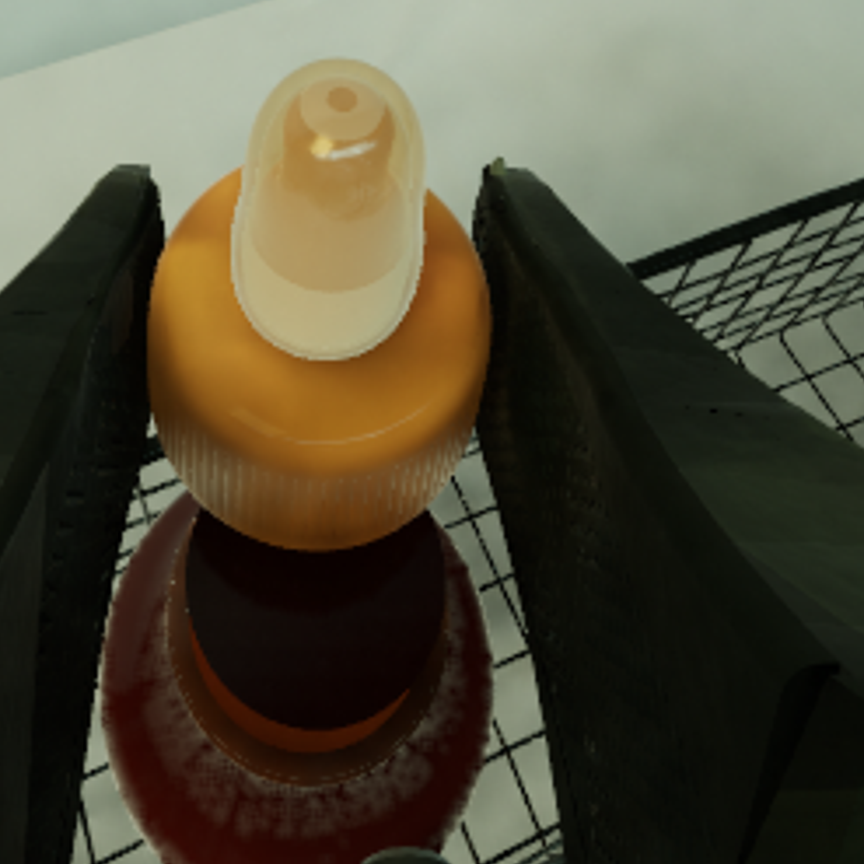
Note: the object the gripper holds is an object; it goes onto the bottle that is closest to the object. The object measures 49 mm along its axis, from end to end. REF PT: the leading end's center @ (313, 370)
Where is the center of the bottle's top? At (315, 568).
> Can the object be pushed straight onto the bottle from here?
Not yet. Move the object 2.2 mm right and 15.8 mm towards the camera. Then push it straight on.
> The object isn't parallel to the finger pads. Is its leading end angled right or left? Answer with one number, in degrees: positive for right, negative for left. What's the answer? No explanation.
0
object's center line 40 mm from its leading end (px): (328, 148)
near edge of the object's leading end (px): (293, 551)
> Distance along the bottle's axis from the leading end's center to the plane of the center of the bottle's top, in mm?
Hard to tell from nearly end-on: probably 1 to 13 mm. A side view would settle it.
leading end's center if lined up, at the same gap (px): (318, 549)
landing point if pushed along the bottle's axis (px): (311, 394)
